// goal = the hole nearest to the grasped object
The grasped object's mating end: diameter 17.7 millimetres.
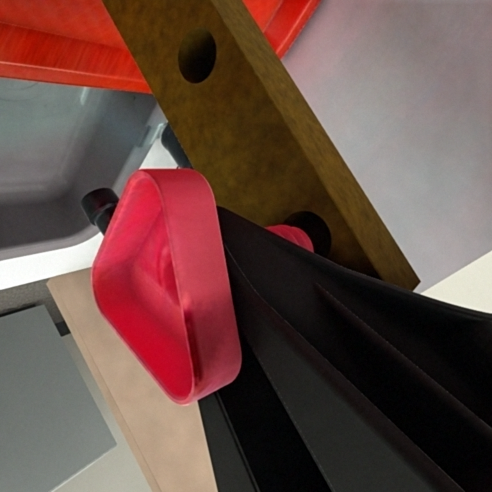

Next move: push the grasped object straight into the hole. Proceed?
Not yet. Swing the grasped object's tail end 4° down in the image and 10° toward the camera, pivoting on its leading end. Shift the grasped object 2 mm up in the image and 2 mm toward the camera. Then slide it straight in.
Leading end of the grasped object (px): (296, 250)
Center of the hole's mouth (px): (304, 239)
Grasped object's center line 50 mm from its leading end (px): (159, 283)
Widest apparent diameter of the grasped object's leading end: 48 px
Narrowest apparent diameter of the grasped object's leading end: 37 px
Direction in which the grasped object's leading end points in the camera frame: [0.72, -0.15, 0.68]
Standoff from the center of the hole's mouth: 3 mm
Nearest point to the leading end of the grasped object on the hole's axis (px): (299, 240)
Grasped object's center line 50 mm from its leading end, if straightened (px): (186, 291)
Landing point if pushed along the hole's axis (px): (300, 248)
